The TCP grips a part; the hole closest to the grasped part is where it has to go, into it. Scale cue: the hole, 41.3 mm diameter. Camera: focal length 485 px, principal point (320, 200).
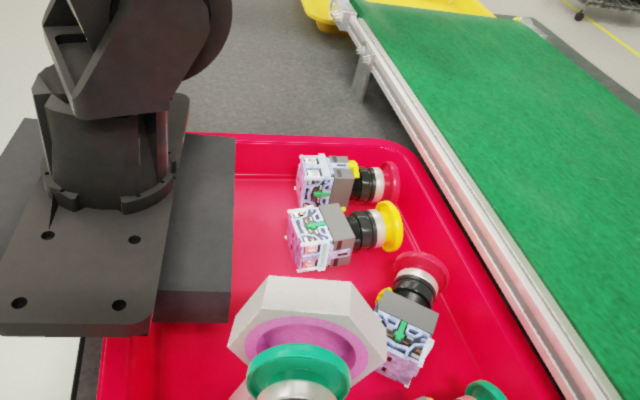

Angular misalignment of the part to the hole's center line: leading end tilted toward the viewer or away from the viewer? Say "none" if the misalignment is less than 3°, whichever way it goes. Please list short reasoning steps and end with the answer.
If it were straight, the part would be seen about 59° from end-on
It's seen about 57° from end-on
Its back end leans 59 - 57 = 2° toward the viewer, so its leading end points away from the viewer
Answer: none
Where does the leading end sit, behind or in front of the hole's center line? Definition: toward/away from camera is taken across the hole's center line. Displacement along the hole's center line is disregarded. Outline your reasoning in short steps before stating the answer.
Leading end at (299, 367), hole at (305, 354)
Gap along the axis ≈ 10.8 mm
Pushed straight in, it lands at (302, 343)
Its miss has a component of 10.9 px toward the viewer
Scale that way ≈ 1.4 px/mm
Offset = 10.9 / 1.4 = 7.8 mm
Answer: in front
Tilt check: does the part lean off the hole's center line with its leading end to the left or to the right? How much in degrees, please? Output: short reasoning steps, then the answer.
Leading end at (299, 367)
10 mm back along its center line: (297, 391)
If it were straight, that would be at (295, 392)
The difference has a component of 2.1 px to the right
At about 2.72 px/mm, that's 2.1 / 2.72 = 0.8 mm
Its back end leans asin(0.8 / 10) = 5° that way, so its leading end points to the left
Answer: left, 5°
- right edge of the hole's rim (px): (355, 361)
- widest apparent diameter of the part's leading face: 92 px
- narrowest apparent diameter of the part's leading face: 53 px
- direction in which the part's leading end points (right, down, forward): [0.02, -0.62, 0.79]
